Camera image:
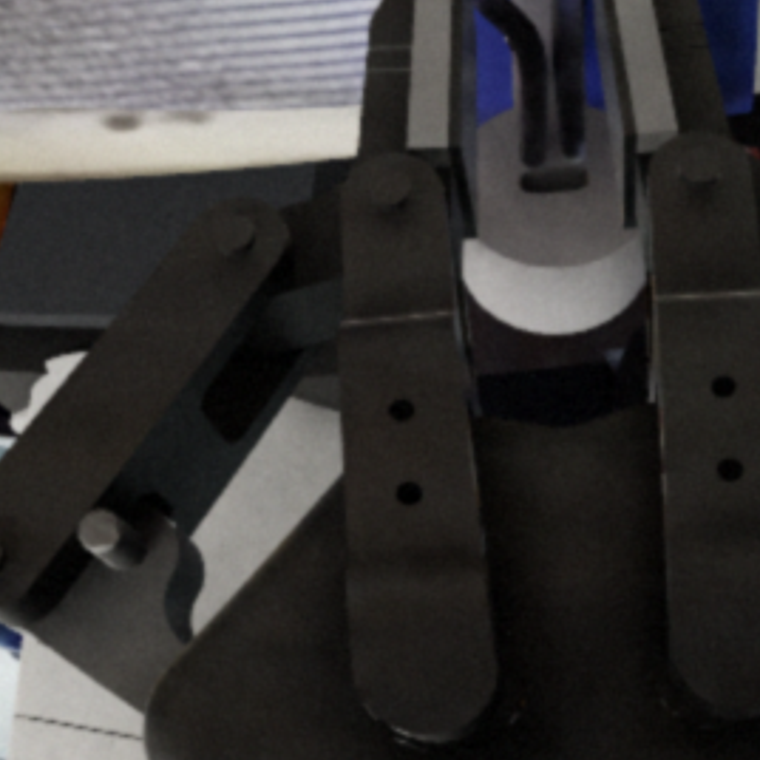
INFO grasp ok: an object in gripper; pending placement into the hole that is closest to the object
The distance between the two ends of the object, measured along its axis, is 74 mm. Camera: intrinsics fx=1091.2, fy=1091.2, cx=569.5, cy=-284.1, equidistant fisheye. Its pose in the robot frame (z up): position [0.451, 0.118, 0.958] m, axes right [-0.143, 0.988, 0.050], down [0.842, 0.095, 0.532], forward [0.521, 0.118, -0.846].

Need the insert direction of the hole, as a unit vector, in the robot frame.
[0.99, 0.13, 0.00]
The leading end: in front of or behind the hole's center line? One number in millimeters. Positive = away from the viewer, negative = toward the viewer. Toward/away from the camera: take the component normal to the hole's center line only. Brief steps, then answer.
Leading end at (553, 160), hole at (554, 180)
Gap along the axis ≈ 1.8 mm
Pushed straight in, it lands at (553, 166)
Its miss has a component of 13.9 px away from the viewer
Scale that way ≈ 4.54 px/mm
Offset = 13.9 / 4.54 = 3.1 mm
=> +3.1
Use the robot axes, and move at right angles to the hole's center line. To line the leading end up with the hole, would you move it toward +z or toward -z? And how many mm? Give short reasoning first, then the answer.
Move to the right ≈ 0.1 mm, along [-0.13, 0.99, 0.04]
Move away from the viewer ≈ -3.1 mm, along [-0.01, 0.04, -1.00]
z: 0.1 × 0.04 + -3.1 × -1.0 = 3.1 mm
=> +z, 3.1 mm
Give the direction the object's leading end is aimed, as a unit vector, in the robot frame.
[0.99, 0.14, 0.01]
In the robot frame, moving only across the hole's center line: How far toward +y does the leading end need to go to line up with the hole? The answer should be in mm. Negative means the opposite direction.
0.0
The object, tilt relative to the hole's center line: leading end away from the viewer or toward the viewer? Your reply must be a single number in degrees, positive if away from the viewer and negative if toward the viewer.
0
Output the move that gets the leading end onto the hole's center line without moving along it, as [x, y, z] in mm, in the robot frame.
[0.0, 0.0, 3.1]
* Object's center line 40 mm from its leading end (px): (552, 11)
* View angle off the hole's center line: 34°
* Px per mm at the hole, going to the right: 5.7
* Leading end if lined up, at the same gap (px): (554, 174)
